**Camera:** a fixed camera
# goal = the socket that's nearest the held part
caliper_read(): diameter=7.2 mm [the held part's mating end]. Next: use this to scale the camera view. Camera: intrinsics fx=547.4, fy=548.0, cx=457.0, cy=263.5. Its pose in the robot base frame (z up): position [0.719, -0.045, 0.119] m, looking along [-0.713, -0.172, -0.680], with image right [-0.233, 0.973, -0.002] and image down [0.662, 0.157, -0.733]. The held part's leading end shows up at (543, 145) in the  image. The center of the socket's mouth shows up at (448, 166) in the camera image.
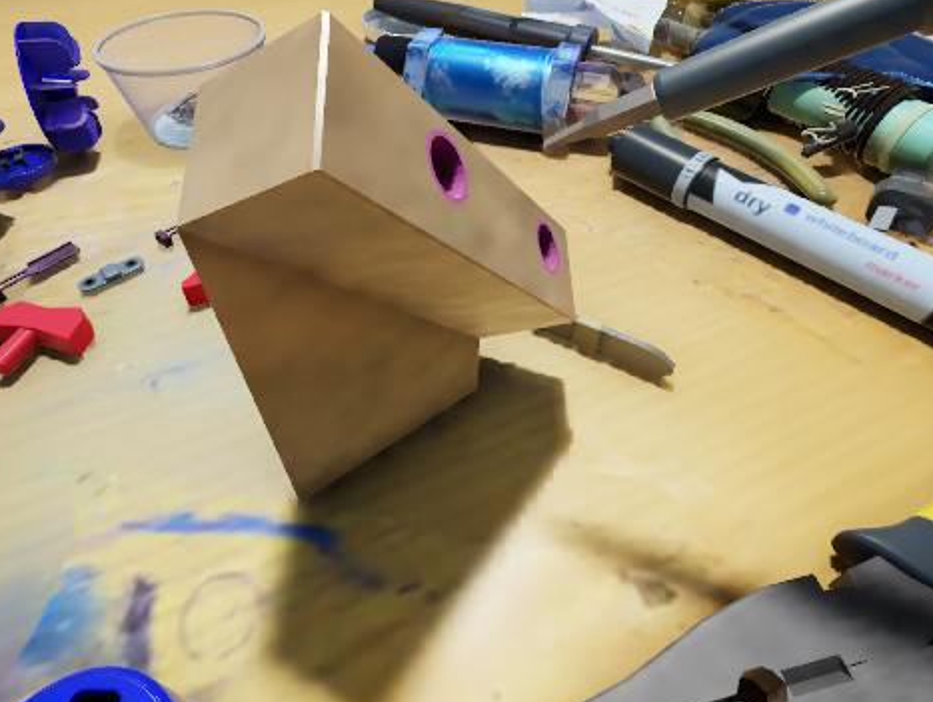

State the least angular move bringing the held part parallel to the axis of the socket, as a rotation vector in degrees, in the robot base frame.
[-2, 1, -1]
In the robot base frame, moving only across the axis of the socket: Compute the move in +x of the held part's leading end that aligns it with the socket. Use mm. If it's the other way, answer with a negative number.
8.1
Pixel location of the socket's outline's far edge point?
(461, 162)
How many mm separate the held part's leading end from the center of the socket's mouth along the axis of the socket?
11.7 mm
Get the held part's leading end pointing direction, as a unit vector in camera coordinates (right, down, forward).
[-0.84, 0.26, 0.48]
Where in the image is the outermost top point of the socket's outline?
(437, 135)
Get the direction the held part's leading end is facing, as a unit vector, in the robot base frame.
[0.02, -0.86, -0.51]
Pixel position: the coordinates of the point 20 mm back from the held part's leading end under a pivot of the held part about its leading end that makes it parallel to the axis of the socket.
(680, 97)
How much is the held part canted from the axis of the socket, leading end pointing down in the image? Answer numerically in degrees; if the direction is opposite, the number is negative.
2
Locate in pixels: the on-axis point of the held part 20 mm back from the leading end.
(678, 91)
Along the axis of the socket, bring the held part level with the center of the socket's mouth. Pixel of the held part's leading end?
(477, 168)
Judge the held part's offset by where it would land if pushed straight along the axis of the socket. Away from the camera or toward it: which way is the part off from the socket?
away
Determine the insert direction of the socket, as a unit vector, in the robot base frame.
[0.00, -0.87, -0.48]
